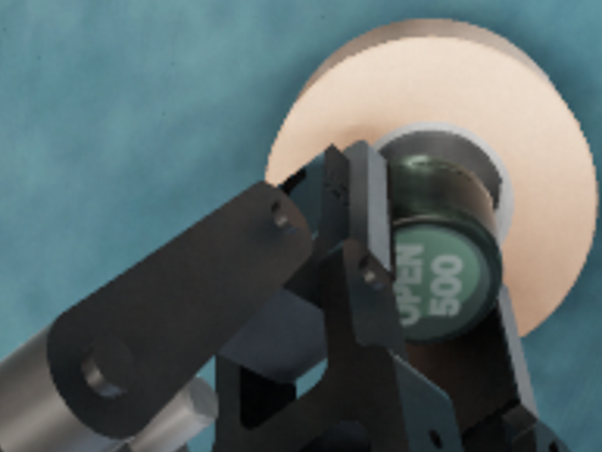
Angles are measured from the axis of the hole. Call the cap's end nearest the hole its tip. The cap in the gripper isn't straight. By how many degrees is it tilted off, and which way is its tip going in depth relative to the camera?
16°, tip toward the camera
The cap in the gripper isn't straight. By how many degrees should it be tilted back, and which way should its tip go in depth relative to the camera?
16°, tip away from the camera
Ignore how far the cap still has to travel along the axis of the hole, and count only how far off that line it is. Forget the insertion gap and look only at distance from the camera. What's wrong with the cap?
Too close to the camera.
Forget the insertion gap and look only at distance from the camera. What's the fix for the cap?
Move it away from the camera.
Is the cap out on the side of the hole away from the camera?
No
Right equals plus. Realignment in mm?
3 mm
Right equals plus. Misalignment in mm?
-3 mm
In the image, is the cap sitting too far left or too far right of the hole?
Left
